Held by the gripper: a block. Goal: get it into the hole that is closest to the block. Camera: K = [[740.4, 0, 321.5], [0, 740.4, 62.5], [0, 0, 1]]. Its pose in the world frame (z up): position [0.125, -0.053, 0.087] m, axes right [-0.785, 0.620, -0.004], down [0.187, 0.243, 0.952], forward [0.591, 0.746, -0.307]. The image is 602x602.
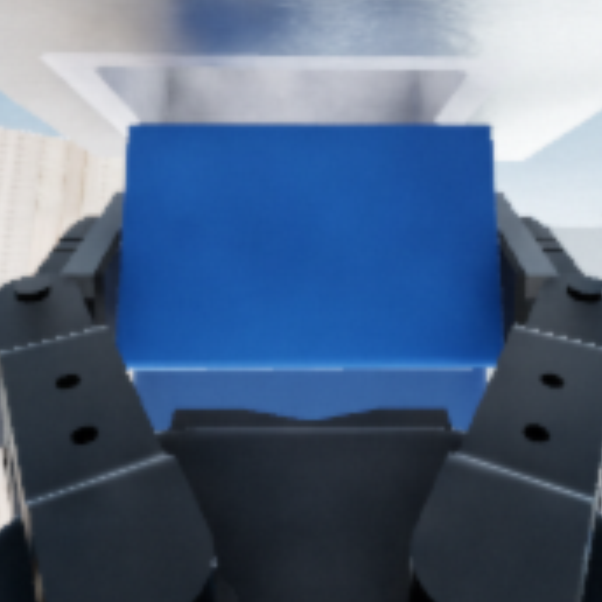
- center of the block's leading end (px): (309, 143)
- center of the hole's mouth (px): (286, 114)
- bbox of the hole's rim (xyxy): [90, 66, 471, 146]
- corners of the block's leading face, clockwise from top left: (124, 123), (495, 123), (433, 157), (184, 157)
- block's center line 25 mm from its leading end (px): (309, 266)
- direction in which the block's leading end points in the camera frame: [0.00, -0.98, 0.22]
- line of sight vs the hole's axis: 76.1°
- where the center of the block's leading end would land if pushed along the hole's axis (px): (310, 118)
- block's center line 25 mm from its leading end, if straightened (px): (308, 266)
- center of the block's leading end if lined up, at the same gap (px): (285, 140)
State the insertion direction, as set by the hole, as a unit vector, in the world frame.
[0.00, 0.00, -1.00]
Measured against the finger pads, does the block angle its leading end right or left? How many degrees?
0.3° left
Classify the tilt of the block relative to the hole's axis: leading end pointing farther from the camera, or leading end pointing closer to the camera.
closer
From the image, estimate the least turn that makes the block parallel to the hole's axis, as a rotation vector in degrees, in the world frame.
[4, -3, 0]
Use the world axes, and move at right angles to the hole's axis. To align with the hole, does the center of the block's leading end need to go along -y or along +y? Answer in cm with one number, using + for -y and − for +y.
0.61
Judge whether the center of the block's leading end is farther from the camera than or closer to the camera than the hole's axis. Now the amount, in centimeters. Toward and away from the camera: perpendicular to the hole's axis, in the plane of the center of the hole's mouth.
Unclear from this view: somewhere between 0.50 cm closer and 0.80 cm farther. A closer look or another angle would help.
